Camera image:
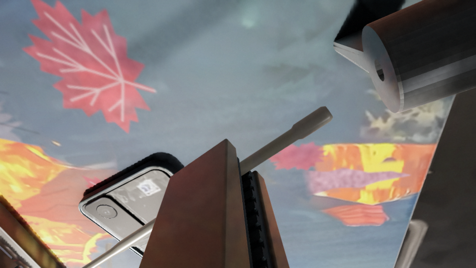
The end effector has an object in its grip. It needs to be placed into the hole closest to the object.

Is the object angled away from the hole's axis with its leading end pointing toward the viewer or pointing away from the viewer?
away
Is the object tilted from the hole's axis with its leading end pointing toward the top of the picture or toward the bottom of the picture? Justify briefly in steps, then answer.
Leading end at (329, 111)
50 mm back along its center line: (178, 209)
If it were straight, that would be at (163, 170)
The difference has a component of 41.0 px toward the bottom of the picture
At about 3.37 px/mm, that's 41.0 / 3.37 = 12.2 mm
Its back end leans asin(12.2 / 50) = 14° that way, so its leading end points toward the top of the picture
So: up
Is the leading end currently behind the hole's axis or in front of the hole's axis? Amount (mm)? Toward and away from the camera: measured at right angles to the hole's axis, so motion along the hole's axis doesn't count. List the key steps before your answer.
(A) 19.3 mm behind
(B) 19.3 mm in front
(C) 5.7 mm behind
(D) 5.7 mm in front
Leading end at (329, 111), hole at (379, 70)
Gap along the axis ≈ 12.2 mm
Pushed straight in, it lands at (380, 93)
Its miss has a component of 6.4 px away from the viewer
Scale that way ≈ 1.12 px/mm
Offset = 6.4 / 1.12 = 5.7 mm
So: C
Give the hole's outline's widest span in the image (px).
23
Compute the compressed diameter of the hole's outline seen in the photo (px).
6
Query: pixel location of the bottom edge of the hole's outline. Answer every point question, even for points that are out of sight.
(383, 81)
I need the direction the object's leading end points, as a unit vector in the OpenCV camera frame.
[0.80, -0.55, -0.24]
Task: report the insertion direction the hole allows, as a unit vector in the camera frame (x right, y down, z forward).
[0.90, -0.33, -0.28]
